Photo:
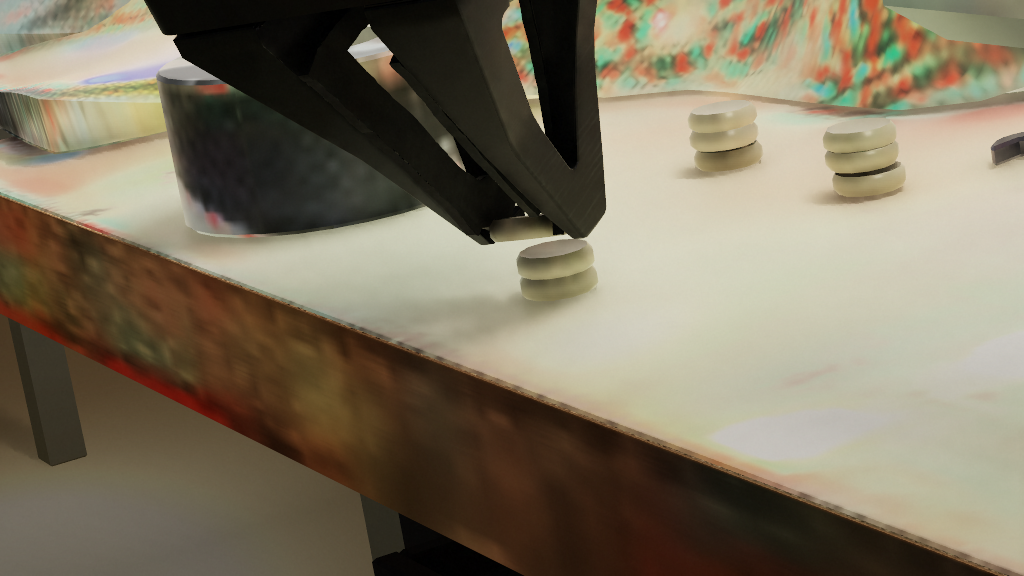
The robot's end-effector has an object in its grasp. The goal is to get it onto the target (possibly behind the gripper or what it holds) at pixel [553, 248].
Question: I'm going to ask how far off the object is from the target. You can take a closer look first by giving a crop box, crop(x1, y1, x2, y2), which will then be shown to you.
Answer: crop(380, 140, 580, 340)
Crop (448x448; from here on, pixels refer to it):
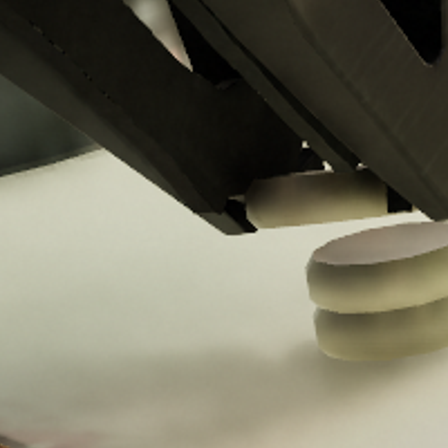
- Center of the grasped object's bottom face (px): [338, 219]
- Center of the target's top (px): [388, 243]
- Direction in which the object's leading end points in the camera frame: [0.11, 0.99, 0.04]
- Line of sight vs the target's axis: 77°
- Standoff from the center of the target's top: 4.4 mm
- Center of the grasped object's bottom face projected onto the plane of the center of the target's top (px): [346, 266]
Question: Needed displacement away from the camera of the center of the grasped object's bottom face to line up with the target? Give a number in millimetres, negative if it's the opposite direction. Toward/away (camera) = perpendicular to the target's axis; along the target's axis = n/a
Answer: 6.1
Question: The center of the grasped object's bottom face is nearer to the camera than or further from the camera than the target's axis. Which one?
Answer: Nearer
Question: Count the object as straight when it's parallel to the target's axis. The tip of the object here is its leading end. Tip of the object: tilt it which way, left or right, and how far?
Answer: 3° to the right
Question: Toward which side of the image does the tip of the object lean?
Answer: Left
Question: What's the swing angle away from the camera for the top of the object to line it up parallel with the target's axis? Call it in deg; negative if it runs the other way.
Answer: -11
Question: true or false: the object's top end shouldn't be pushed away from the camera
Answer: true
